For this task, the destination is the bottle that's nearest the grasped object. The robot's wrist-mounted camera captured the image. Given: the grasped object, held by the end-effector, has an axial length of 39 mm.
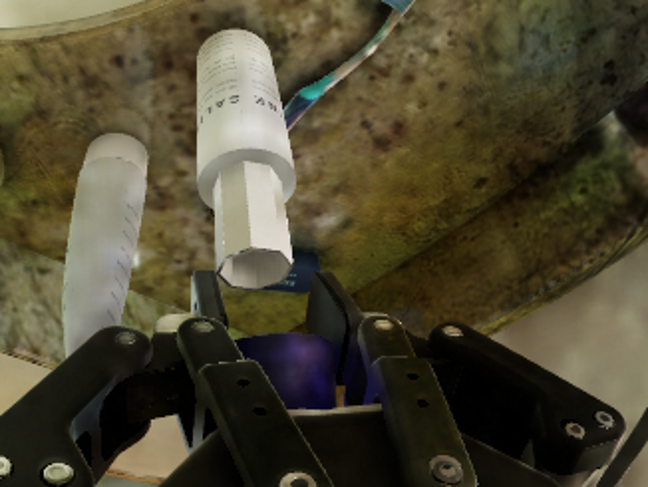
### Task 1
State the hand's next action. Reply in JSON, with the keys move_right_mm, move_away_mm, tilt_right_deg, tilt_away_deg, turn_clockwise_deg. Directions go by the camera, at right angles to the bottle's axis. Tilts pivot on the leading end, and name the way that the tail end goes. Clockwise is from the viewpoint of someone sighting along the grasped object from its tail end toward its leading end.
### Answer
{"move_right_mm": -3.6, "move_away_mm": -9.5, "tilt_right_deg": 1, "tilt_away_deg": -10, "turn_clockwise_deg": 0}
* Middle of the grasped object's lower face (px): (273, 350)
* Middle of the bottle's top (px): (255, 270)
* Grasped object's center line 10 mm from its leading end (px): (275, 383)
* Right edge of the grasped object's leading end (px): (332, 346)
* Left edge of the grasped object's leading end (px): (214, 354)
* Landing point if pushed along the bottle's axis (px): (268, 285)
